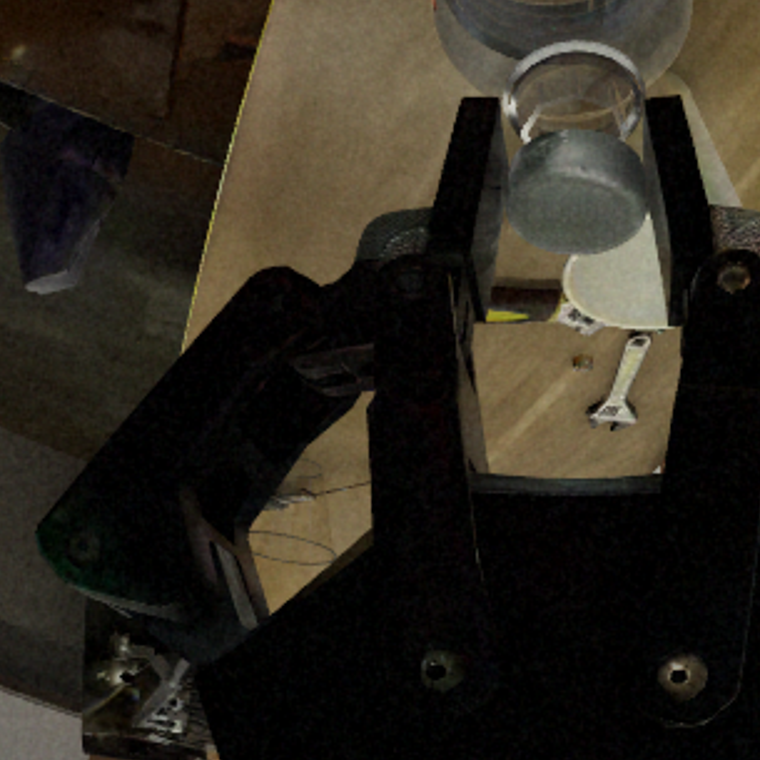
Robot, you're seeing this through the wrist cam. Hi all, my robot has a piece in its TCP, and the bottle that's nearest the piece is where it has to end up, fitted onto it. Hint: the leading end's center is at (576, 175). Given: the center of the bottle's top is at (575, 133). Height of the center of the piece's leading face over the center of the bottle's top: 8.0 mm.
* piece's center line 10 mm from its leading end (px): (577, 216)
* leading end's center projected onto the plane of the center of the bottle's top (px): (573, 145)
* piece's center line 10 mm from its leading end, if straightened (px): (580, 214)

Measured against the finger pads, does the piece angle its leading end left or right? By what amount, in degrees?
1 degree left

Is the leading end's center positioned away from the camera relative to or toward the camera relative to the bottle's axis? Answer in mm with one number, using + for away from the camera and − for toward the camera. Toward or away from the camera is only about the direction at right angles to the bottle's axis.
+3.3

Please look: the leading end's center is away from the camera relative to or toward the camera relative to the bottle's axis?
away

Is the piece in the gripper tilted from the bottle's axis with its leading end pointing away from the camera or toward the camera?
toward

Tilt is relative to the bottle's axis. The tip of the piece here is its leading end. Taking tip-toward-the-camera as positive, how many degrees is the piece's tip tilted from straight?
3 degrees
